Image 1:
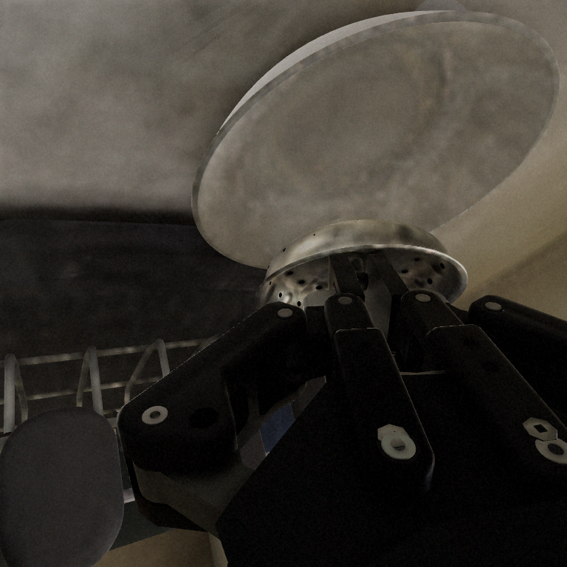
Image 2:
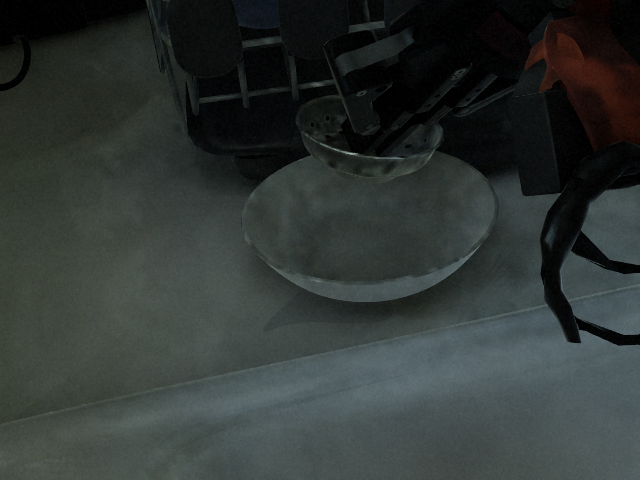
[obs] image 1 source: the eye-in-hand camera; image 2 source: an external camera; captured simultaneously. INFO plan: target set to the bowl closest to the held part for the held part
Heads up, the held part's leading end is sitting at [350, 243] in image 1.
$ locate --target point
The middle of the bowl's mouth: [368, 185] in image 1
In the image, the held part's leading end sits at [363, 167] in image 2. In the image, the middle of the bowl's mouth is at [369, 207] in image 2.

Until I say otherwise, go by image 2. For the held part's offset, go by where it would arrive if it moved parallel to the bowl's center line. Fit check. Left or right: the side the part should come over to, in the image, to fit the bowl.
Right
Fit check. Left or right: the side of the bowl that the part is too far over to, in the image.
Left
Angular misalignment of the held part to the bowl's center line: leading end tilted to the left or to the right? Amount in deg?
Left, 12.0°
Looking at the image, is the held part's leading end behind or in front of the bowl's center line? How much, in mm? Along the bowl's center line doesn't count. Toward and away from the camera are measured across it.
Behind, 19.6 mm
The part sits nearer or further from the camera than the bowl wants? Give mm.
Further, 19.6 mm.
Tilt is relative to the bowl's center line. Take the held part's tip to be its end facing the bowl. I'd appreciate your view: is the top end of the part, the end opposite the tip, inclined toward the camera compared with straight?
No
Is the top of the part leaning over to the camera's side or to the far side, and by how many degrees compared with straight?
To the far side, 4.0 degrees.
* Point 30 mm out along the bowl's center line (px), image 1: [395, 252]
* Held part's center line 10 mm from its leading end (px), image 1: [352, 264]
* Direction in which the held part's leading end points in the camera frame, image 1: [-0.04, -0.90, 0.44]
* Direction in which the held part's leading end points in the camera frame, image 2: [-0.11, 0.86, 0.50]
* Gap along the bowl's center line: 14.0 mm
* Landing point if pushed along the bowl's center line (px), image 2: [365, 188]
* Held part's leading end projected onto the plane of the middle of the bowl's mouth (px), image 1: [340, 214]
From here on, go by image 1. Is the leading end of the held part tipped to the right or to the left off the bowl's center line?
Right
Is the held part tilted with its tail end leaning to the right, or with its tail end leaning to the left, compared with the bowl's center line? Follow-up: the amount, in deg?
Left, 10.5°
